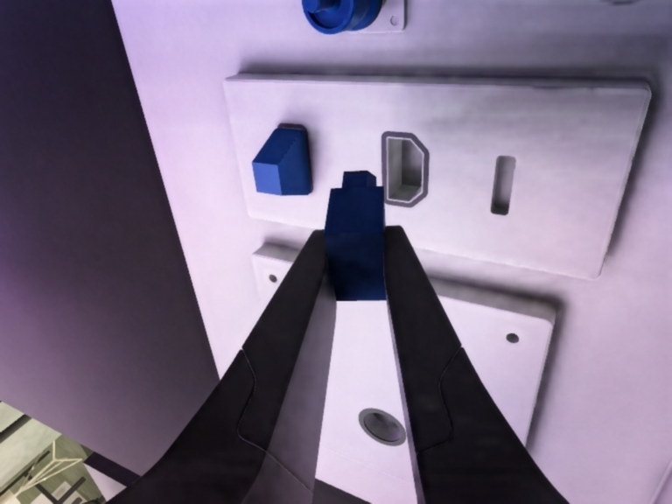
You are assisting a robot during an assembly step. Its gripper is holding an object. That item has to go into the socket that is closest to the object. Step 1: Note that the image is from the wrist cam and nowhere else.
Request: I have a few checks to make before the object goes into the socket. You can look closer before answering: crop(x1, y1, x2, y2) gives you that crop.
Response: crop(240, 90, 450, 300)
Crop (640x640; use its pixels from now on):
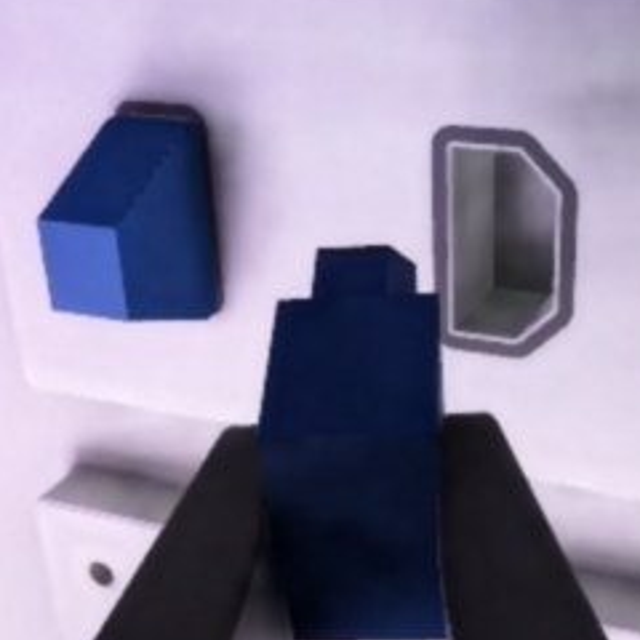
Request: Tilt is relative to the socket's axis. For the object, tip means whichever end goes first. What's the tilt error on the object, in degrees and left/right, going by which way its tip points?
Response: 22° left
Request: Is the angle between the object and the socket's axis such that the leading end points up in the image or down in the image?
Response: Up
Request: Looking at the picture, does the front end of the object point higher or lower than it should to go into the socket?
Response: higher
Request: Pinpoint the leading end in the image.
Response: (372, 328)
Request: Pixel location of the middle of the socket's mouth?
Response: (502, 249)
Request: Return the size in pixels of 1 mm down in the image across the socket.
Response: 9.9
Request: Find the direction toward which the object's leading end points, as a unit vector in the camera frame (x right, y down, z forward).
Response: [0.08, -0.69, 0.72]
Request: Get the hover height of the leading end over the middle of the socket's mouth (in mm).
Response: 20 mm
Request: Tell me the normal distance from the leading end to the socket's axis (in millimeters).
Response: 5 mm
